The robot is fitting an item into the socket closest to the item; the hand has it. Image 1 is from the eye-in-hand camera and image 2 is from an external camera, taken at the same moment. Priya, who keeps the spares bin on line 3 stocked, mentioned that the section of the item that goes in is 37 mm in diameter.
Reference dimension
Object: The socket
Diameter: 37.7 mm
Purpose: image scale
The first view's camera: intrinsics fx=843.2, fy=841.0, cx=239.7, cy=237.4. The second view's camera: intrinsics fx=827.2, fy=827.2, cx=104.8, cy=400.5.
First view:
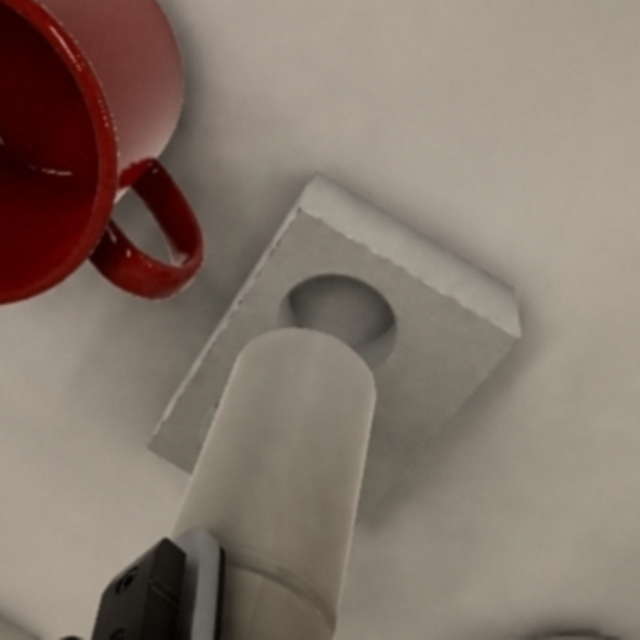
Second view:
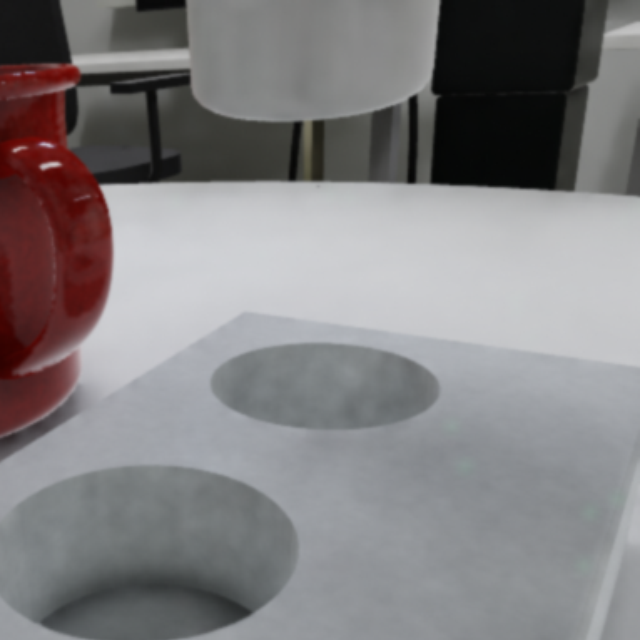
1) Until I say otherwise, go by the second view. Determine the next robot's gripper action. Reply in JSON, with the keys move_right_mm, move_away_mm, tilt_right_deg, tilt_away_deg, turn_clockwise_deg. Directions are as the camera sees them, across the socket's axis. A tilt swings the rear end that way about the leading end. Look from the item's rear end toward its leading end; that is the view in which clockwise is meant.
{"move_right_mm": 3.7, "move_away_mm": -10.2, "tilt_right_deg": 1, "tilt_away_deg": 9, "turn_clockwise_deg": 0}
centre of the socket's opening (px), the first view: (335, 327)
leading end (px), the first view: (305, 378)
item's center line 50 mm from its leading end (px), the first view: (261, 537)
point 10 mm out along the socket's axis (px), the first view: (331, 344)
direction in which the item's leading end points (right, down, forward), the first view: [0.25, -0.54, 0.80]
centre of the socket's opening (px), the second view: (321, 381)
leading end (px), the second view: (308, 92)
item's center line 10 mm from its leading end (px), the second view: (309, 25)
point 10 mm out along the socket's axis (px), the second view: (323, 325)
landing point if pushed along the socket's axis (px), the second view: (300, 359)
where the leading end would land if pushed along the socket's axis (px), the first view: (328, 297)
